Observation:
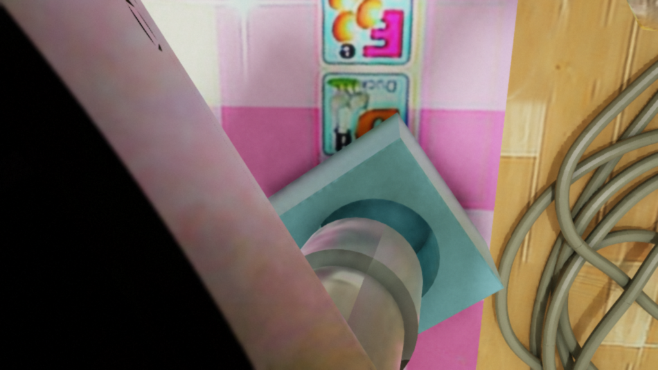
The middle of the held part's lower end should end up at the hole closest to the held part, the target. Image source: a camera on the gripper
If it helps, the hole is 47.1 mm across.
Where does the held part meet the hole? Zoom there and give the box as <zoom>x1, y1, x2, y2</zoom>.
<zoom>180, 70, 480, 370</zoom>
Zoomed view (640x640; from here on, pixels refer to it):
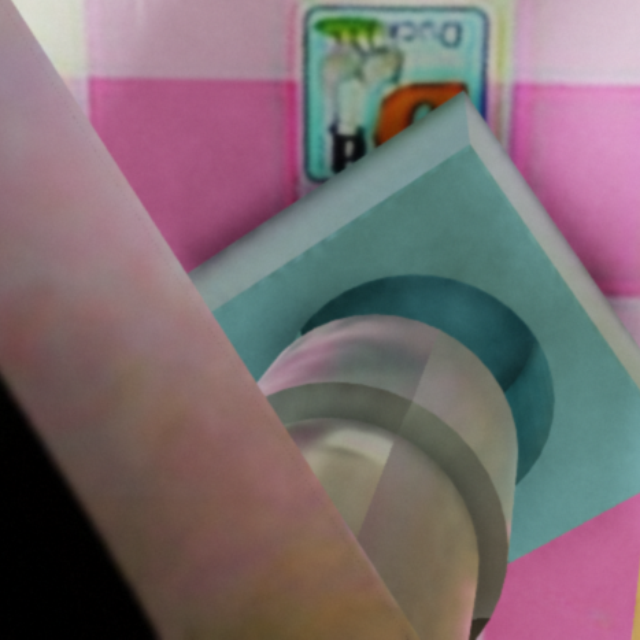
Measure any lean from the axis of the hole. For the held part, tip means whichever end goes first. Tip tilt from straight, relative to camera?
8° away from the camera.
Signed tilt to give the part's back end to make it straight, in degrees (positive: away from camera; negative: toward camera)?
+8°
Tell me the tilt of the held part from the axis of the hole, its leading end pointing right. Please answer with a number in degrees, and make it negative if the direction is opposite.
6
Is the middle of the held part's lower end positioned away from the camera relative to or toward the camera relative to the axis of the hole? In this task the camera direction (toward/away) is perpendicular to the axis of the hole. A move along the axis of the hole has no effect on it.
Away
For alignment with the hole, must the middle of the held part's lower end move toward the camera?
Yes
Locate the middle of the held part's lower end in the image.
(380, 446)
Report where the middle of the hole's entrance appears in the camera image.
(415, 402)
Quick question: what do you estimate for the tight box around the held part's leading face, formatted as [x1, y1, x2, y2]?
[248, 314, 517, 572]
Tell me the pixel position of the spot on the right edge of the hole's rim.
(554, 410)
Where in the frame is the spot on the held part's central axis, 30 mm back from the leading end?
(349, 520)
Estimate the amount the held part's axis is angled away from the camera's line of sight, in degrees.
22°
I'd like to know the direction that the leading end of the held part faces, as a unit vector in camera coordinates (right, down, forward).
[0.19, -0.19, 0.96]
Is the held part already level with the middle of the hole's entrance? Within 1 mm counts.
No
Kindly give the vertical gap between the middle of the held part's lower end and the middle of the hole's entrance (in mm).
14.0 mm
